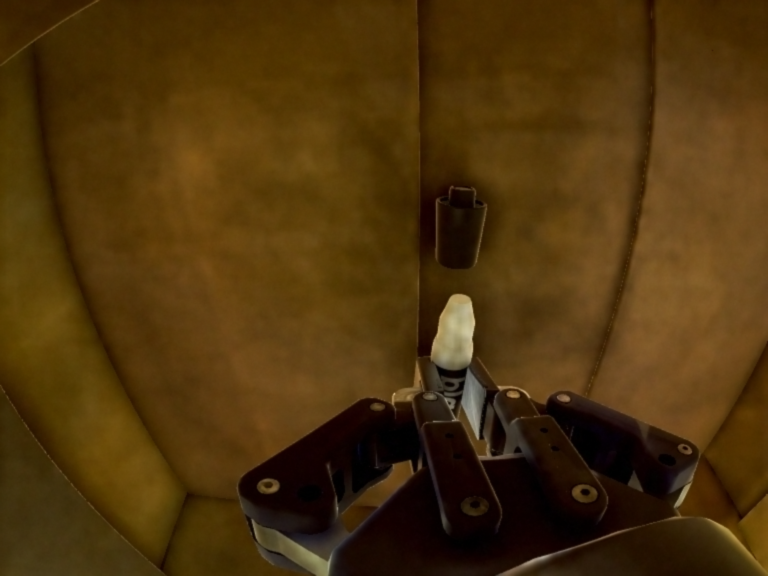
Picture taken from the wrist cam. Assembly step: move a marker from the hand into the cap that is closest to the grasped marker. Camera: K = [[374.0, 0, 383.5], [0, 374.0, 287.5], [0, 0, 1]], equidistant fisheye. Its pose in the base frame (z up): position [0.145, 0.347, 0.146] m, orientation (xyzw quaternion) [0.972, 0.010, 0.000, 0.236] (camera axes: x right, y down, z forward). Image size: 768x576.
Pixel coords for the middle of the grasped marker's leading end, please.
(460, 298)
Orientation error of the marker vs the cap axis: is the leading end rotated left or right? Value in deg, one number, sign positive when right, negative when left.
1
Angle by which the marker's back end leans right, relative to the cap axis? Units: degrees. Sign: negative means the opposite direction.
-1
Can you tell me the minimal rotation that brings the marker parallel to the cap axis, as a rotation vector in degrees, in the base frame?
[0, 0, 1]
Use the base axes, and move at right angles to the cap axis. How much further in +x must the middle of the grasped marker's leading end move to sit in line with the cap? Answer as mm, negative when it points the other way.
-3.1
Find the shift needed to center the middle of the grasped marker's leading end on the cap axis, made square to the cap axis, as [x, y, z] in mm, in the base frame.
[-3.1, 0.0, -2.5]
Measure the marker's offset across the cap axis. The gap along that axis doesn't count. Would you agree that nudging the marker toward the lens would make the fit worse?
Yes
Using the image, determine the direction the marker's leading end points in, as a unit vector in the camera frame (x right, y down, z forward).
[0.04, -0.89, -0.46]
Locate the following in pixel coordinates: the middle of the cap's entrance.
(456, 260)
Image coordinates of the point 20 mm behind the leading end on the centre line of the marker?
(453, 341)
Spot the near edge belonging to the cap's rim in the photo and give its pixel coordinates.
(454, 268)
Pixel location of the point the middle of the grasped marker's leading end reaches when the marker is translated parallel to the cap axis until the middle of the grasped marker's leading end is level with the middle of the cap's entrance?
(465, 263)
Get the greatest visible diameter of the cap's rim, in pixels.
39
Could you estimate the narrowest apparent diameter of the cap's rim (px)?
15
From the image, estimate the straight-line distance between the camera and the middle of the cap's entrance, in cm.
14.1 cm
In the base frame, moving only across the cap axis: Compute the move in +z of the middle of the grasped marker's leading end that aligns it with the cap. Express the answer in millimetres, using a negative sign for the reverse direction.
-2.5
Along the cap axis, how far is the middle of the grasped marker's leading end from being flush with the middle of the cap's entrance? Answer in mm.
15.0 mm
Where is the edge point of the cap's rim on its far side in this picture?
(457, 253)
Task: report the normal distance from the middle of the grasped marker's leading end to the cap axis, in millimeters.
3.9
